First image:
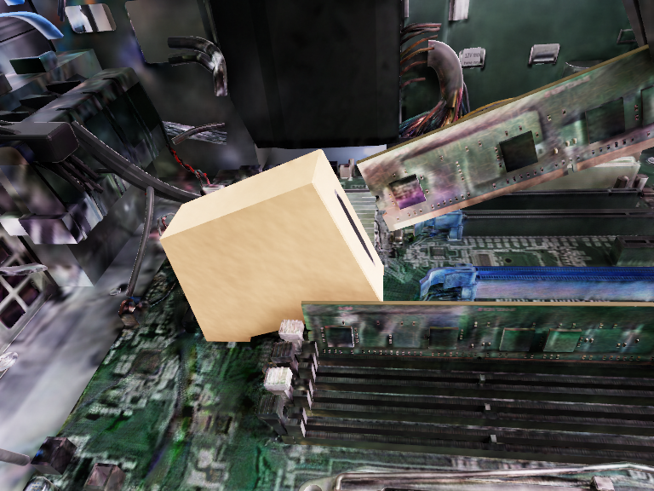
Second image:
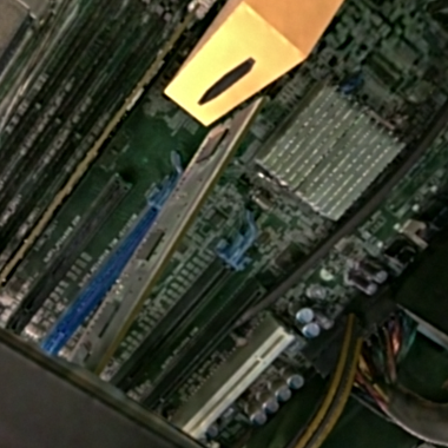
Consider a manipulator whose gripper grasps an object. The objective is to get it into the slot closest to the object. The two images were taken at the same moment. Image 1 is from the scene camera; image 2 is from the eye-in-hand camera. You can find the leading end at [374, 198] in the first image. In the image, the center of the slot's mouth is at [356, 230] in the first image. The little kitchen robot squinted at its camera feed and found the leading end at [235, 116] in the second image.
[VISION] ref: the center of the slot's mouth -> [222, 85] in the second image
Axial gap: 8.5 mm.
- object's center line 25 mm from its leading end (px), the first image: [444, 173]
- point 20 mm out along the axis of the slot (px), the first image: [411, 213]
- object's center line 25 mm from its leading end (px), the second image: [194, 183]
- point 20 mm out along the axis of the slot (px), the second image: [188, 134]
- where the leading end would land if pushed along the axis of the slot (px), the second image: [250, 94]
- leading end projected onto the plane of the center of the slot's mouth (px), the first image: [351, 206]

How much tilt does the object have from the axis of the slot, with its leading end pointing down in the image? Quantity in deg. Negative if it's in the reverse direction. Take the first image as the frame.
+1

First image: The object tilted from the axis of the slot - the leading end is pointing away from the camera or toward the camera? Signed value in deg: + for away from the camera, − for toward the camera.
-1

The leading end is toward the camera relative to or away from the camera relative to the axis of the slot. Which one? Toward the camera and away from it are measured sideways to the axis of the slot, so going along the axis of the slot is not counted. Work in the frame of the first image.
away

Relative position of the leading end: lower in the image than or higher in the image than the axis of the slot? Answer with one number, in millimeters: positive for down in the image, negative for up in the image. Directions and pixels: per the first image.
-8.6
